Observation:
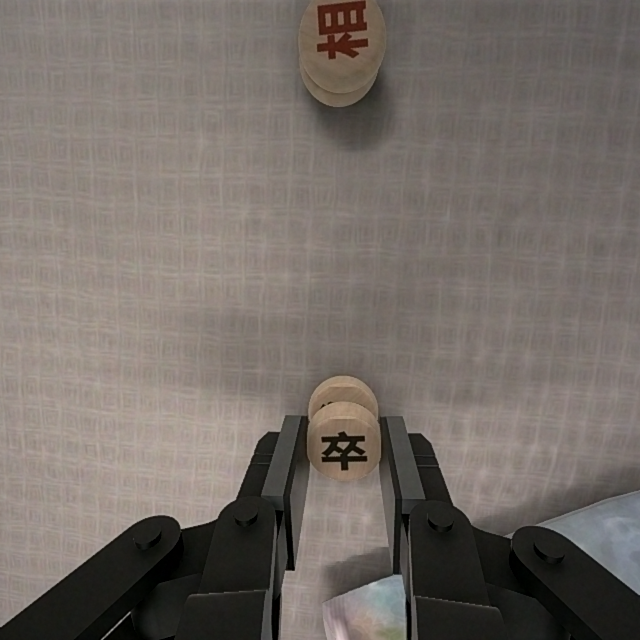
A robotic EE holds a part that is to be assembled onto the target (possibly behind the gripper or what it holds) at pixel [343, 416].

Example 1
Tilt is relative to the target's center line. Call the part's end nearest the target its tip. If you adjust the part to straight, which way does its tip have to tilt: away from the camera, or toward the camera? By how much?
Away from the camera, 8 degrees
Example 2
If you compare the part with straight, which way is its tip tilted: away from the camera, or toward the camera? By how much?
Toward the camera, 8 degrees
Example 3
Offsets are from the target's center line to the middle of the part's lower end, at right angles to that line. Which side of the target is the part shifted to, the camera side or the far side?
The far side, 3.2 mm.
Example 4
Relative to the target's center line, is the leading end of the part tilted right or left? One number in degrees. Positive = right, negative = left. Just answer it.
0
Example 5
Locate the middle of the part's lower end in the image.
(344, 431)
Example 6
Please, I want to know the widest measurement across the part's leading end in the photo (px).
71 px
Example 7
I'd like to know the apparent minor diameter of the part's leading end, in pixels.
61 px
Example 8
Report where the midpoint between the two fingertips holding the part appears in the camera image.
(343, 454)
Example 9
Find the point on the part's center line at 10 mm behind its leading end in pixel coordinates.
(343, 449)
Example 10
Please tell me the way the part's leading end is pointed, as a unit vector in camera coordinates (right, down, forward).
[0.07, -0.30, 0.95]
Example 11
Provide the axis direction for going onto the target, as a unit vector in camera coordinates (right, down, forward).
[0.07, -0.15, 0.99]
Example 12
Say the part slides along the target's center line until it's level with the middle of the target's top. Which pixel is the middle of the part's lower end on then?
(344, 425)
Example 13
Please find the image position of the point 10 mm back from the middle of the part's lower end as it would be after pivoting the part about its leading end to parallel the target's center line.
(343, 445)
